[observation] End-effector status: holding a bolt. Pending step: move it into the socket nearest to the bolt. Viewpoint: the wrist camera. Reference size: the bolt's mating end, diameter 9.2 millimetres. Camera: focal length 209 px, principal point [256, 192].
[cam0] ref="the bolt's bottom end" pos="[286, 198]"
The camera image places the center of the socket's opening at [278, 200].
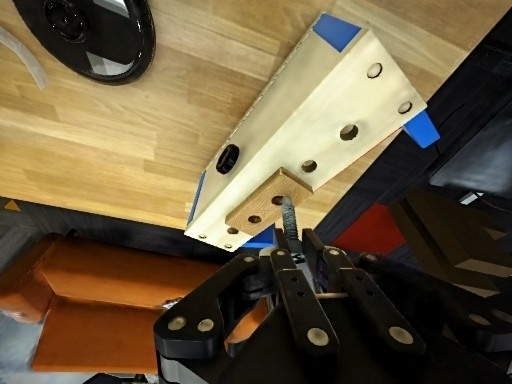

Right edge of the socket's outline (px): [285, 200]
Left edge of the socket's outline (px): [271, 201]
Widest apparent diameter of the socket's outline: 14 px
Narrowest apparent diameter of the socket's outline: 10 px
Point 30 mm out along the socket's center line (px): [281, 227]
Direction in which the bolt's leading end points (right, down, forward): [-0.02, -0.82, 0.57]
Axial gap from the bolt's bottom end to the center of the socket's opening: 4.7 mm
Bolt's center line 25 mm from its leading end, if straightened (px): [289, 220]
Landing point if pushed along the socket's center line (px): [286, 194]
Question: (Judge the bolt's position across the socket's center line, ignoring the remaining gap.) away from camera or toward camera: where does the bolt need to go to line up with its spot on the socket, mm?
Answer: away from camera, 7.1 mm
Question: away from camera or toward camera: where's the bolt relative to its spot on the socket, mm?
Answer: toward camera, 7.1 mm
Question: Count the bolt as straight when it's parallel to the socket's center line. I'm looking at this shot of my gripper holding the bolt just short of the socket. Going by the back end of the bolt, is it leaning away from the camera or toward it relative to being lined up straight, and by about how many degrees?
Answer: Away from the camera, 10.8°
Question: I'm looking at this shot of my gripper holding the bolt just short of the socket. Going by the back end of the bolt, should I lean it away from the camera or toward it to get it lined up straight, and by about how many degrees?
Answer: Toward the camera, 10.8°
